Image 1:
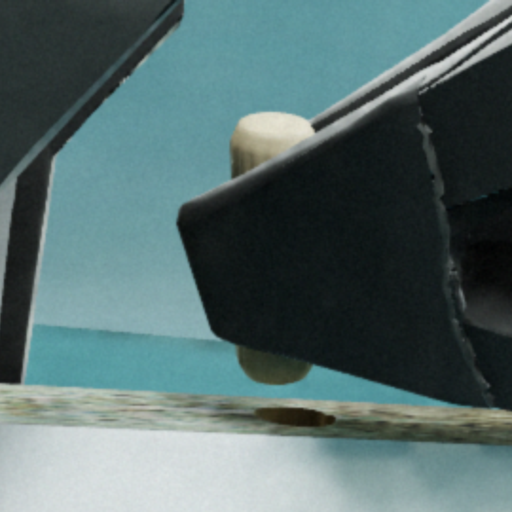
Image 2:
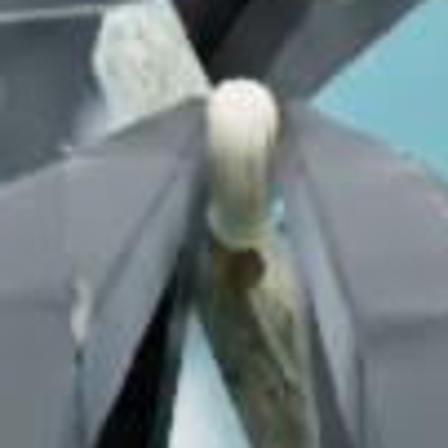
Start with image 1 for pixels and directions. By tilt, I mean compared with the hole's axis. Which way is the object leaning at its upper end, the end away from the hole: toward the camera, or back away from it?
Toward the camera

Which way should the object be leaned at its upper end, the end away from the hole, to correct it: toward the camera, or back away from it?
Back away from it

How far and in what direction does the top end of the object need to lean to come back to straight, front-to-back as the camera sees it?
15.6° away from the camera

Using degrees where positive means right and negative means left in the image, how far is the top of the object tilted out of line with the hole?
-2.9°

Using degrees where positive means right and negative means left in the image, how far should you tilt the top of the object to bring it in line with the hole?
2.9°

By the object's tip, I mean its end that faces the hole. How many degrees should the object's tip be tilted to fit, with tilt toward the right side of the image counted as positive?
-2.9°

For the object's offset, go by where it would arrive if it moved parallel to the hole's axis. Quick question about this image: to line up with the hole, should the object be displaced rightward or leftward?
It should be displaced rightward.

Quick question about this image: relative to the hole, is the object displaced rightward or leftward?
It's displaced leftward.
